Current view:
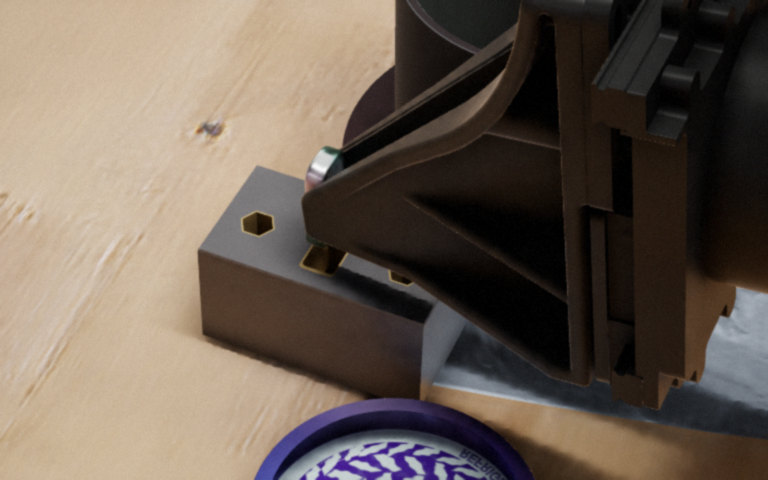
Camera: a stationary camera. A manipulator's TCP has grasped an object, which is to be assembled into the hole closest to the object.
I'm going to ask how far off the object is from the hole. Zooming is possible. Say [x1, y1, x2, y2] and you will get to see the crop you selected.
[220, 150, 390, 320]
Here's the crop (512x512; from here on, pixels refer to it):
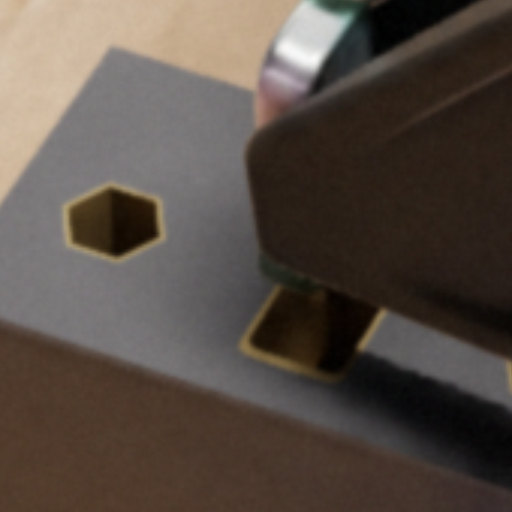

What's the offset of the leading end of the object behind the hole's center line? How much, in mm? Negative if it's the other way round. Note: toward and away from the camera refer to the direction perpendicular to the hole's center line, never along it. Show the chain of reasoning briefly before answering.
Bottom at [316, 258], hole at [333, 294]
Gap along the axis ≈ 1.5 mm
Pushed straight in, it lands at [316, 271]
Its miss has a component of 22.8 px away from the viewer
Scale that way ≈ 9.13 px/mm
Offset = 22.8 / 9.13 = 2.5 mm
Answer: 2.5

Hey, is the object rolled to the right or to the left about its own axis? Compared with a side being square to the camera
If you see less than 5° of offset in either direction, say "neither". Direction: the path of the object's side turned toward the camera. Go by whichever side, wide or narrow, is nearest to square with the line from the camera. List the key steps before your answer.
Across its bottom, its midline runs from [290, 249] to [343, 267]
Square to the camera, that would run from [287, 258] to [346, 258]
So it's rolled about 27° to the left
Answer: left

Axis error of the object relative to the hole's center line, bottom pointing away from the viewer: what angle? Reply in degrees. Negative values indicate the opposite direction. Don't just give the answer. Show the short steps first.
If it were straight, the object would be seen about 44° from end-on
It's seen about 44° from end-on
Its tail end leans 44 - 44 = 0°
Answer: 0

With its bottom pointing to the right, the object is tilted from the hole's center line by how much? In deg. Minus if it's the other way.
0
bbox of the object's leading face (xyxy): [260, 206, 372, 311]
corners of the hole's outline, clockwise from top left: [328, 214], [421, 244], [338, 376], [244, 345]
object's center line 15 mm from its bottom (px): [315, 122]
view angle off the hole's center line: 44°
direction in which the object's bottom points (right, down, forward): [-0.01, 0.69, 0.72]
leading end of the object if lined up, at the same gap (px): [333, 281]
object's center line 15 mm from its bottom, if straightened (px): [317, 121]
